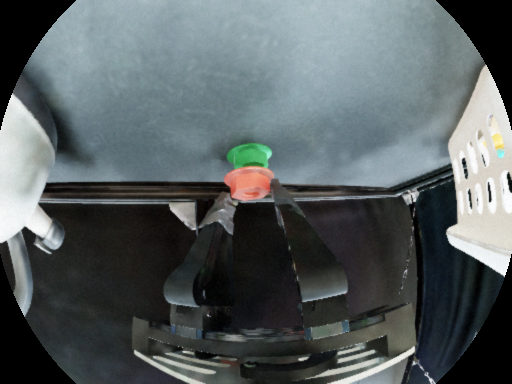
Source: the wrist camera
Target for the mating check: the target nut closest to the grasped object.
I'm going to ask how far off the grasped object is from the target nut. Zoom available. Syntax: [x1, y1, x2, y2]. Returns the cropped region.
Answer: [190, 130, 290, 230]
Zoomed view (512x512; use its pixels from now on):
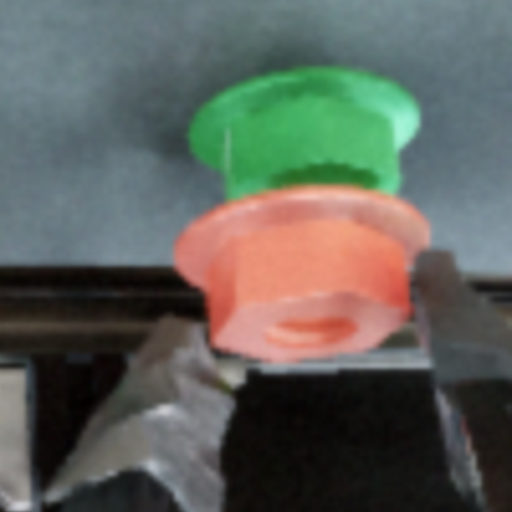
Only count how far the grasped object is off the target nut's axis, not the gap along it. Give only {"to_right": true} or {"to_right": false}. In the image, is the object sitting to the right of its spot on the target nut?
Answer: {"to_right": false}
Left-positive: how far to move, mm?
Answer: -2.1 mm
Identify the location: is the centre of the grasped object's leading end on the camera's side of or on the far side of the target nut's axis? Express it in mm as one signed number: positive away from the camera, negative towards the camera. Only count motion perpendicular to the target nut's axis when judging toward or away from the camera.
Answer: -6.5
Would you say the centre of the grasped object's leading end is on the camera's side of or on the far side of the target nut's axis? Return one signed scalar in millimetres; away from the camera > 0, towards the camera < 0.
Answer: -6.5
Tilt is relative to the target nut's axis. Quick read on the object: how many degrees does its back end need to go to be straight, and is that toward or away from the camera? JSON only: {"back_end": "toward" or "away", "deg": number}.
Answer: {"back_end": "away", "deg": 5}
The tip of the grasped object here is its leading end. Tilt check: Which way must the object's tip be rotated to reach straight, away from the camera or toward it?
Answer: The tip must be rotated 5° toward the camera.
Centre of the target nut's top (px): (312, 202)
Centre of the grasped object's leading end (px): (301, 242)
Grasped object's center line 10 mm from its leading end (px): (308, 312)
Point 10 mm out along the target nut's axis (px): (319, 268)
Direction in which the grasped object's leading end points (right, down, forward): [-0.11, -0.94, 0.33]
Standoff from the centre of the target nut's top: 8.3 mm
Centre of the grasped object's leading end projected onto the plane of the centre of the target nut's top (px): (295, 186)
